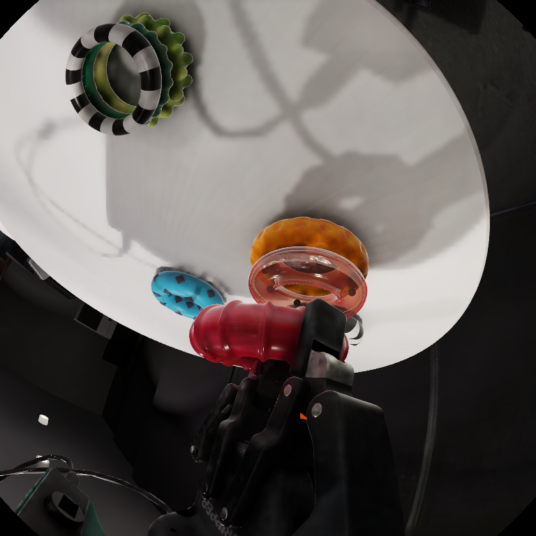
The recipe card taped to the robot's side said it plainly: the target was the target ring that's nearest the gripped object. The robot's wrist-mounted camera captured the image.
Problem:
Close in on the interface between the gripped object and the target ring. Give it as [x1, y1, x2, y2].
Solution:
[140, 210, 390, 460]
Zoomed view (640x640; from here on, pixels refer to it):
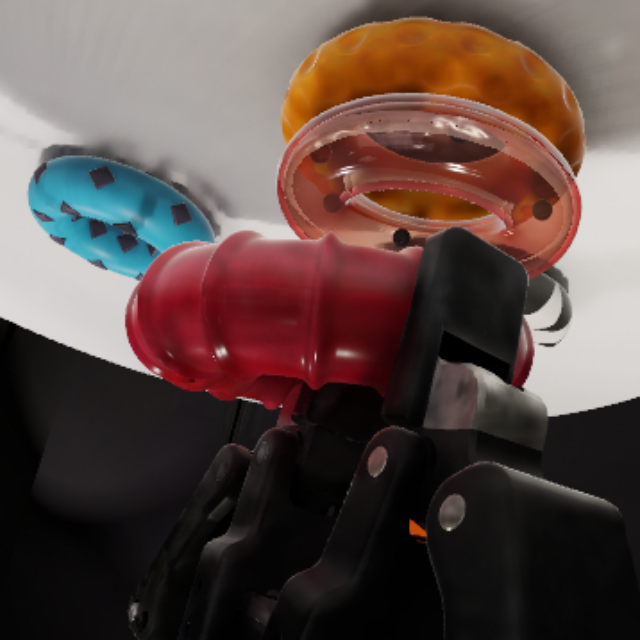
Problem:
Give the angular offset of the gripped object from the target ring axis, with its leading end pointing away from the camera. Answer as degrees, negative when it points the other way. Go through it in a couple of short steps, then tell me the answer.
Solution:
If it were straight, the gripped object would be seen about 70° from end-on
It's seen about 74° from end-on
Its back end leans 74 - 70 = 4° farther from the camera, so its leading end points closer to the camera
Final answer: -4
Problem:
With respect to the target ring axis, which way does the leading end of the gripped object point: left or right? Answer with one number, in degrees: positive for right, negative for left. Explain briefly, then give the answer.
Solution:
Leading end at (334, 285)
20 mm back along its center line: (325, 364)
If it were straight, that would be at (316, 361)
The difference has a component of 8.5 px right
At about 4.22 px/mm, that's 8.5 / 4.22 = 2.0 mm
Its back end leans asin(2.0 / 20) = 6° that way, so its leading end points left
Final answer: -6
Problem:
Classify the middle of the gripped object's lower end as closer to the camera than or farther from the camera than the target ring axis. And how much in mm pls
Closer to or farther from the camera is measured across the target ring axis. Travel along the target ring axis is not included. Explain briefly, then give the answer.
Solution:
Leading end at (334, 285), target ring at (420, 244)
Gap along the axis ≈ 16.6 mm
Pushed straight on, it lands at (348, 226)
Its miss has a component of 4.5 px closer to the camera
Scale that way ≈ 1.66 px/mm
Offset = 4.5 / 1.66 = 2.7 mm
Final answer: 2.7 mm closer
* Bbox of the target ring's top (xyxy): [289, 170, 556, 295]
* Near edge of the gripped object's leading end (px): (335, 224)
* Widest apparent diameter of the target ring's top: 268 px
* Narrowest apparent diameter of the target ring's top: 119 px
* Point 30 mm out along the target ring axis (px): (401, 354)
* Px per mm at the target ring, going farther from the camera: 1.7
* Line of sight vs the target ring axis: 65°
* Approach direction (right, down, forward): [0.21, -0.82, 0.53]
